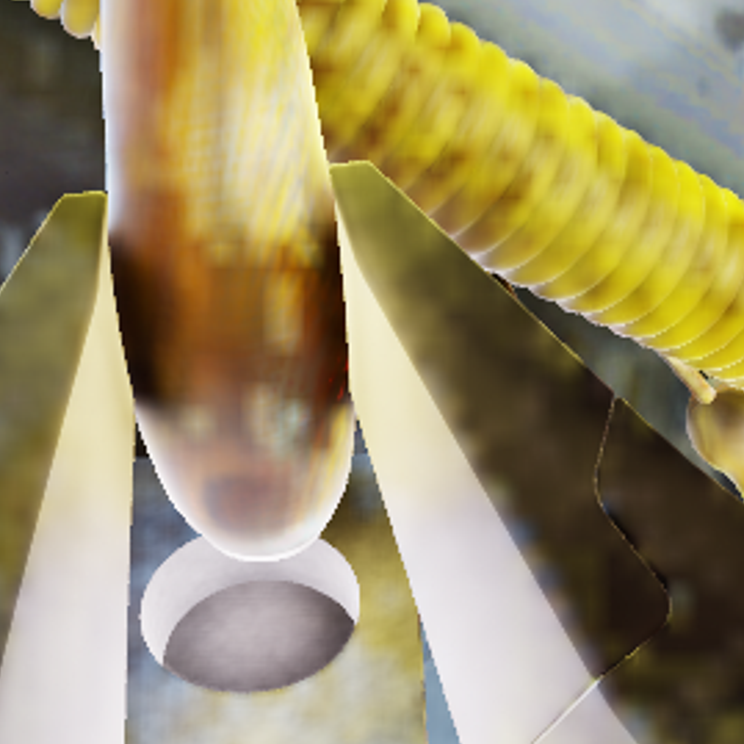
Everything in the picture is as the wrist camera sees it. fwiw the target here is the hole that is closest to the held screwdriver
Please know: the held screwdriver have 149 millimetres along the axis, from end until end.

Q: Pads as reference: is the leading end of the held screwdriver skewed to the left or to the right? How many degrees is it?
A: 2° right
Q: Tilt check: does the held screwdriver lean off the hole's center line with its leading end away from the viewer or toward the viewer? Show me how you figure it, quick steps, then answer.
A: Leading end at x=269, y=525
50 mm back along its center line: x=202, y=106
If it were straight, that would be at x=204, y=130
The difference has a component of 26.3 px away from the viewer
At about 6.2 px/mm, that's 26.3 / 6.2 = 4.2 mm
Its back end leans asin(4.2 / 50) = 5° that way, so its leading end points toward the viewer
Answer: toward
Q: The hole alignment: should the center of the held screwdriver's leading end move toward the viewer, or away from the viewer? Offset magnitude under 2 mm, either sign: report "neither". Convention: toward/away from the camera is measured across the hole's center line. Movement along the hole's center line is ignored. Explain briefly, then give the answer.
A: Leading end at x=269, y=525, hole at x=249, y=604
Gap along the axis ≈ 1.8 mm
Pushed straight in, it lands at x=271, y=534
Its miss has a component of 65.2 px away from the viewer
Scale that way ≈ 7.54 px/mm
Offset = 65.2 / 7.54 = 8.6 mm
Answer: toward
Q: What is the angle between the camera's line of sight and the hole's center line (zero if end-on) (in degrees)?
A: 30
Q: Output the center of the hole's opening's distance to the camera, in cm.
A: 9.7 cm
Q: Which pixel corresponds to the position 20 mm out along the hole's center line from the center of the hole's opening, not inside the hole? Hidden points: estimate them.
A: x=223, y=495
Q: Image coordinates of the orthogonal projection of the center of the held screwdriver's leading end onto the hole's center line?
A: x=247, y=596
